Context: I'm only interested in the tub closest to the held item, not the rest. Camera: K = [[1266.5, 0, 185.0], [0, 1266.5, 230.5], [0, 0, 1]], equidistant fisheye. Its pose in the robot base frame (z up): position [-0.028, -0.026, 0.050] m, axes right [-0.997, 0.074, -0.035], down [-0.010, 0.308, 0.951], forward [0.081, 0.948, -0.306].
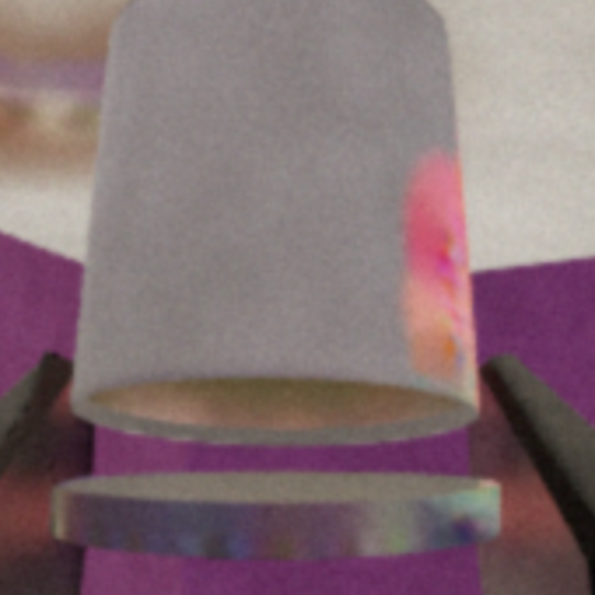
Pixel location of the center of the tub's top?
[274, 416]
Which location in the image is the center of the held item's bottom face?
[274, 485]
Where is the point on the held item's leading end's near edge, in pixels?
[275, 504]
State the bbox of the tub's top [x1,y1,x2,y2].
[144, 392, 405, 436]
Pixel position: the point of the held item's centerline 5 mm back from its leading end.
[274, 531]
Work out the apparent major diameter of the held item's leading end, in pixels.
449 px
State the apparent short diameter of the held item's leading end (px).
33 px
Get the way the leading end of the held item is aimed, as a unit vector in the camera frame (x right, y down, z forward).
[0.00, -0.99, 0.13]
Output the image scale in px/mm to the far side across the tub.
1.5
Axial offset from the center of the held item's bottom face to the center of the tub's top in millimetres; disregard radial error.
7.4 mm
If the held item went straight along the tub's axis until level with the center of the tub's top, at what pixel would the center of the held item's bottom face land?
[276, 416]
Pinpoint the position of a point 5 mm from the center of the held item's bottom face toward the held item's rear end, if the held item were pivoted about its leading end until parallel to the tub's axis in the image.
[273, 531]
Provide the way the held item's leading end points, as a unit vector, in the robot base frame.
[0.02, -0.18, -0.98]
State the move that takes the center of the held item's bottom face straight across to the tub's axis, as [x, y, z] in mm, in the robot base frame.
[0.1, 0.0, 0.0]
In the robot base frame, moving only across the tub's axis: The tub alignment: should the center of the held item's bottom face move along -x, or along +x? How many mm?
+x, 0.1 mm
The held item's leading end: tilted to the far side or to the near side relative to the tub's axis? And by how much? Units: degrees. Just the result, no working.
near side, 10°
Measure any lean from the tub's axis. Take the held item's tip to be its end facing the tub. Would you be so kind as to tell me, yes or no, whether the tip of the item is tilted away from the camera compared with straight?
No
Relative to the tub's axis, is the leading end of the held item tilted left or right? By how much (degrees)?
left, 1°
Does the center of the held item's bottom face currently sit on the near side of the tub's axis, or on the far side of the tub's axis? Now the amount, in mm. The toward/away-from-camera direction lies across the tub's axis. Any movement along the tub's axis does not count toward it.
Hard to tell from this view: somewhere between 3.0 mm to the near side and 7.0 mm to the far side. I'd look again from closer, or from another side.
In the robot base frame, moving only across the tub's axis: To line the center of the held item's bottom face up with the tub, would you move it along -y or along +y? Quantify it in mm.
Hard to tell from this view: somewhere between 7.0 mm -y and 3.0 mm +y. I'd look again from closer, or from another side.
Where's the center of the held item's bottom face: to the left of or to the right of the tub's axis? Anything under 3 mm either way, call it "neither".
neither
